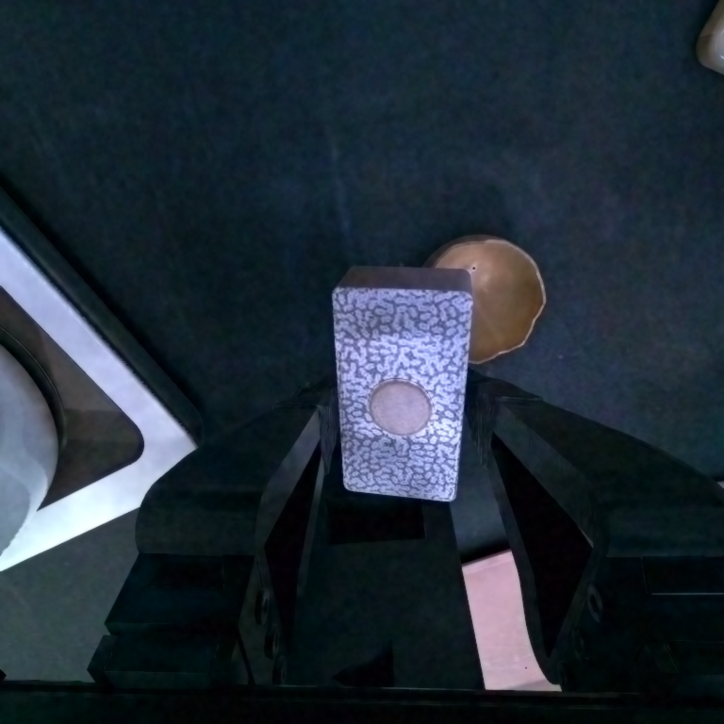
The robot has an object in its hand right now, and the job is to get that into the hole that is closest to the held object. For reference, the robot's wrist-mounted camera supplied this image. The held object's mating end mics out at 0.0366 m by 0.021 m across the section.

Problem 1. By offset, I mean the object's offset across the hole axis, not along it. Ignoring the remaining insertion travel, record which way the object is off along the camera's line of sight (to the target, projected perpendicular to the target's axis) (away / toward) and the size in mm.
Toward, 1.8 mm

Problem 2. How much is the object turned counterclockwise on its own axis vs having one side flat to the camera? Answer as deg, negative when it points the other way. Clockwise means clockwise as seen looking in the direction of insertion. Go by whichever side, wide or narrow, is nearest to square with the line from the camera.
-5

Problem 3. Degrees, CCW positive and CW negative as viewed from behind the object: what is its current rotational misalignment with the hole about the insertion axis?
-9°

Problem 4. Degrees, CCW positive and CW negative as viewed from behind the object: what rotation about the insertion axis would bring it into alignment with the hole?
9°

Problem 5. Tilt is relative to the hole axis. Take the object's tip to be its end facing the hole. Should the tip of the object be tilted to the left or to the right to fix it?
The tip should be tilted to the right.

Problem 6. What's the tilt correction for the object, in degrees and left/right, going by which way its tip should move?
5° right

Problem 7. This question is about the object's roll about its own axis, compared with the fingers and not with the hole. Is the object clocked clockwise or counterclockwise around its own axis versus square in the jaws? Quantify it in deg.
Clockwise, 8°

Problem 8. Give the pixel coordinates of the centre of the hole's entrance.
(372, 517)

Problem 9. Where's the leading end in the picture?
(401, 475)

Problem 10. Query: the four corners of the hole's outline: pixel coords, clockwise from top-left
(325, 498), (421, 491), (427, 538), (319, 545)

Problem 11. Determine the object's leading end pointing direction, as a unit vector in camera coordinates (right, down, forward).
[0.02, 0.88, 0.47]

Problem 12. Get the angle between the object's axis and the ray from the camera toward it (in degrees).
48°

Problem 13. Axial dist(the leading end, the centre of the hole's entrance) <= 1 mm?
No

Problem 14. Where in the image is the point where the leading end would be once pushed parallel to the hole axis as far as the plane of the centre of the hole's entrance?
(405, 516)
